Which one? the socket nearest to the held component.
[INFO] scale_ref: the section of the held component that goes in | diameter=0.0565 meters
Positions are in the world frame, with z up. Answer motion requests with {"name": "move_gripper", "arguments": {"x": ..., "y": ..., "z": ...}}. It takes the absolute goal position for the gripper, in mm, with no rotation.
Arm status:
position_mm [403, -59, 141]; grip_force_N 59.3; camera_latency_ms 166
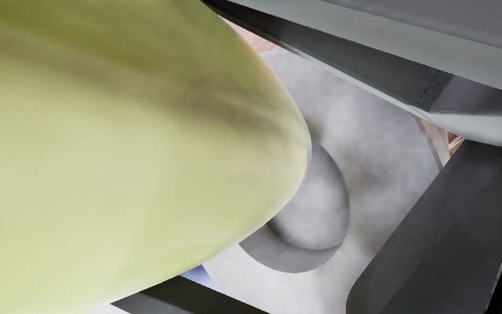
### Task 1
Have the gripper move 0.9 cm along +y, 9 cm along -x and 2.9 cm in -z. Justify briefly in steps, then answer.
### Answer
Now at [403, -59, 141]
Move by [-90, 9, -29]
x: 403 - 90 = 313
y: -59 + 9 = -50
z: 141 - 29 = 112
Answer: {"name": "move_gripper", "arguments": {"x": 313, "y": -50, "z": 112}}
